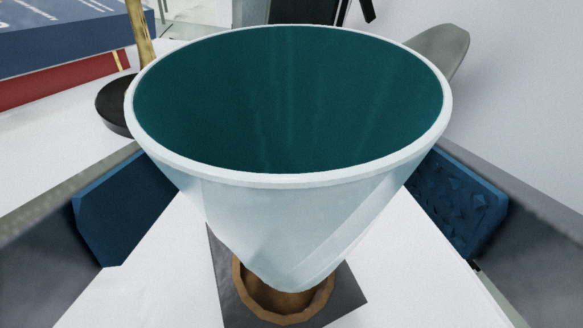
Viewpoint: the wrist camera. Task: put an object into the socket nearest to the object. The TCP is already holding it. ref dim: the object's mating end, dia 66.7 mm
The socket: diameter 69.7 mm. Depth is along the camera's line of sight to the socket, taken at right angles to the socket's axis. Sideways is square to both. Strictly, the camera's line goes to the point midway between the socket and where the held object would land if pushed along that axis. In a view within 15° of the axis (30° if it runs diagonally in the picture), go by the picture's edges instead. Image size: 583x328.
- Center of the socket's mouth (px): (285, 260)
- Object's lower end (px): (292, 246)
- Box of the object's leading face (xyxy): [250, 210, 333, 292]
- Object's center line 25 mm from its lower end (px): (291, 230)
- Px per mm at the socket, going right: 1.3
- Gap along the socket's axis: 20 mm
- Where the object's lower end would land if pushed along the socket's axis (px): (286, 256)
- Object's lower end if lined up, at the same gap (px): (291, 251)
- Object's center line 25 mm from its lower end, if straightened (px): (300, 231)
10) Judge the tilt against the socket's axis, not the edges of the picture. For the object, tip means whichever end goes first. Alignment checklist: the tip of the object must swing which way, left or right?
left
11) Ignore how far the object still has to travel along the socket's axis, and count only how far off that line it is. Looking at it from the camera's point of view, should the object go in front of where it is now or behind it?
front
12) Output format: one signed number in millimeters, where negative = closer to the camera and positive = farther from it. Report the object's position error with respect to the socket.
3
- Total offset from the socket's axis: 4 mm
